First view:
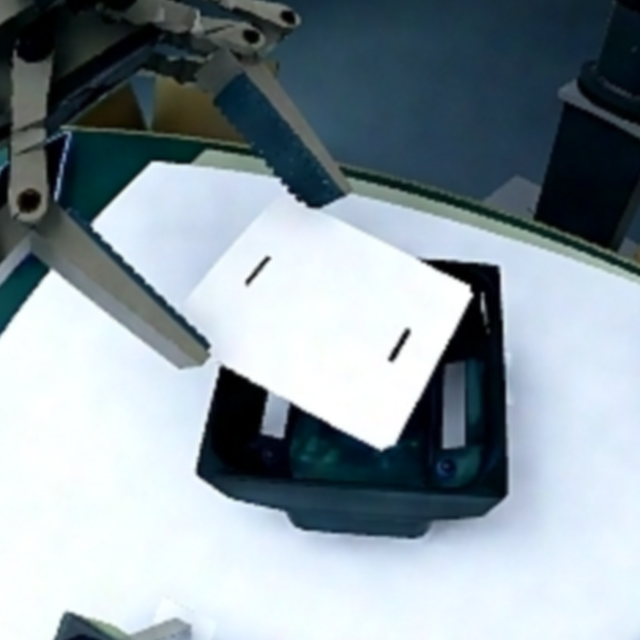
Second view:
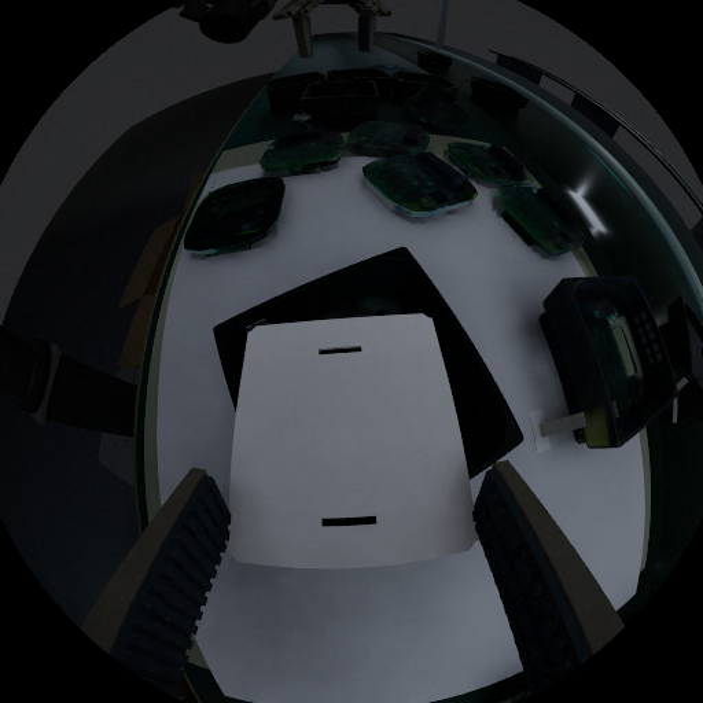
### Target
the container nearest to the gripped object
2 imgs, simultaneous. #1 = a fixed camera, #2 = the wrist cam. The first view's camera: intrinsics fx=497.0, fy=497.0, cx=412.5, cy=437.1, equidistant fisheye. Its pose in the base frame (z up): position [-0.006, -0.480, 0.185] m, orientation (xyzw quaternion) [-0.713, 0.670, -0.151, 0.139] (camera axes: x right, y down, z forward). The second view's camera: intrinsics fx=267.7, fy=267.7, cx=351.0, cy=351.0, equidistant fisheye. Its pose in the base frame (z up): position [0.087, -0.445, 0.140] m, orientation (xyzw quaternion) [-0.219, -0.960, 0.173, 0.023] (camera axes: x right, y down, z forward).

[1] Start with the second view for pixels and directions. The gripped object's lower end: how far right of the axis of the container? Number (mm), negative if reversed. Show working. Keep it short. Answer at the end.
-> Leading end at (343, 429), container at (361, 384)
Gap along the axis ≈ 9.7 mm
Pushed straight in, it lands at (345, 430)
Its miss has a component of 15.7 px left
Scale that way ≈ 3.11 px/mm
Offset = 15.7 / 3.11 = 5.0 mm
=> -5.0
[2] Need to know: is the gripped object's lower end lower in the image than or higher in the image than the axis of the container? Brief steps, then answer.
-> Leading end at (343, 429), container at (361, 384)
Gap along the axis ≈ 9.7 mm
Pushed straight in, it lands at (345, 430)
Its miss has a component of 46.1 px down in the image
Scale that way ≈ 3.06 px/mm
Offset = 46.1 / 3.06 = 15.1 mm
=> lower
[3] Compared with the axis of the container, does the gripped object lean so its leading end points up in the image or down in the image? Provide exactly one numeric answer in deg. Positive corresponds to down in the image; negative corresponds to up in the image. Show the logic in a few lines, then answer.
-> Leading end at (343, 429)
10 mm back along its center line: (341, 417)
If it were straight, that would be at (341, 426)
The difference has a component of 9.2 px up in the image
At about 4.0 px/mm, that's 9.2 / 4.0 = 2.3 mm
Its back end leans asin(2.3 / 10) = 13° that way, so its leading end points down in the image
=> 13
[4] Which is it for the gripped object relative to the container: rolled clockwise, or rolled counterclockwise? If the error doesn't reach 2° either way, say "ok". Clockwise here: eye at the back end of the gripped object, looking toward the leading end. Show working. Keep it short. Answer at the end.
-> Across its leading end, its midline runs from (235, 431) to (455, 417)
Matched to the container, that would run from (239, 471) to (440, 382)
So it's rolled about 22° clockwise
=> clockwise
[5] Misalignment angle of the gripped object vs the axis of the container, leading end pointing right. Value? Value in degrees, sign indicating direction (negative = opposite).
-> 1
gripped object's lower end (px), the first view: (326, 307)
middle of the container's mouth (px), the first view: (360, 355)
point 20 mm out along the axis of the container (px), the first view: (356, 316)
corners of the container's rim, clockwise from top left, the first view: (257, 258), (494, 268), (501, 490), (200, 469)
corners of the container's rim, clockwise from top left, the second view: (217, 329), (403, 249), (519, 438), (303, 553)
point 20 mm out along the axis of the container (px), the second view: (361, 367)
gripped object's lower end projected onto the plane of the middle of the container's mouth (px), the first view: (329, 325)
